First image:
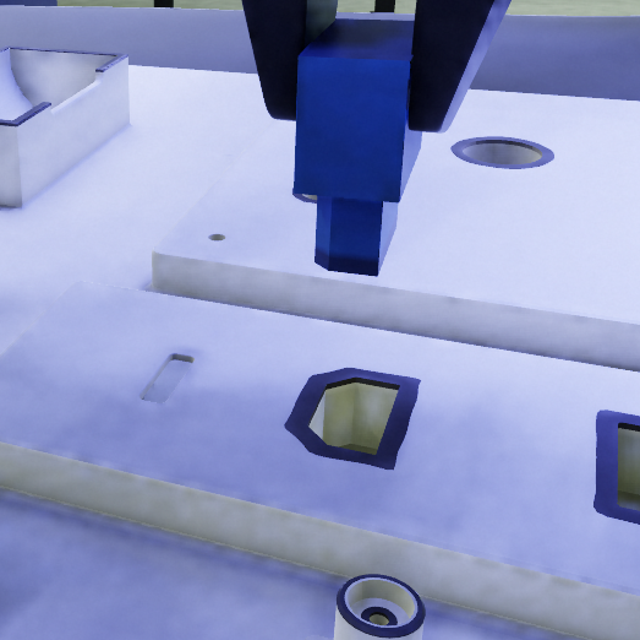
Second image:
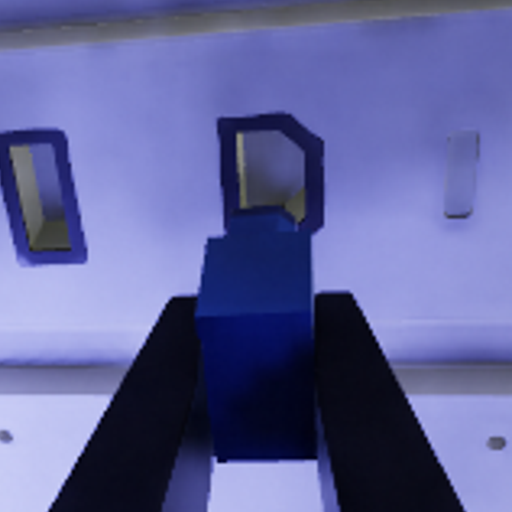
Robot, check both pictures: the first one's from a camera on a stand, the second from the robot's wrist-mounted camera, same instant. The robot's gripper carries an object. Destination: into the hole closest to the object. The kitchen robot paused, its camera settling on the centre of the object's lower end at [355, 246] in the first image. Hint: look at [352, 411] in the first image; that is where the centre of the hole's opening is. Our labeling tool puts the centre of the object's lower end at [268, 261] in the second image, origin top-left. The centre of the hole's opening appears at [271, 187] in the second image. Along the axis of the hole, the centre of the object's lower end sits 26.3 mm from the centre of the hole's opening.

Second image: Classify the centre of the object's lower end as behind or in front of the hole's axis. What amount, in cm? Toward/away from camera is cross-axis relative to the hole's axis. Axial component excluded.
0.29 cm in front

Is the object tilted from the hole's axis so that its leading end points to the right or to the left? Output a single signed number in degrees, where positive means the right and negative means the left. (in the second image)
-1
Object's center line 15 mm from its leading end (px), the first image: [362, 133]
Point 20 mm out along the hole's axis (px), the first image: [362, 282]
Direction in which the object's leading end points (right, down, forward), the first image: [0.05, 0.91, 0.41]
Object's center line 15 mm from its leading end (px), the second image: [264, 329]
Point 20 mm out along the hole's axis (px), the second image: [265, 255]
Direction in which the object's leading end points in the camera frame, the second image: [0.17, -0.60, 0.78]
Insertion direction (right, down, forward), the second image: [0.19, -0.59, 0.78]
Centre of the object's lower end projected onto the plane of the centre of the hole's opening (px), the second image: [275, 170]
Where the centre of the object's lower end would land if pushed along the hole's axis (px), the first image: [342, 420]

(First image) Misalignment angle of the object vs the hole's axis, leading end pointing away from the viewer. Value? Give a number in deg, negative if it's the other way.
-1
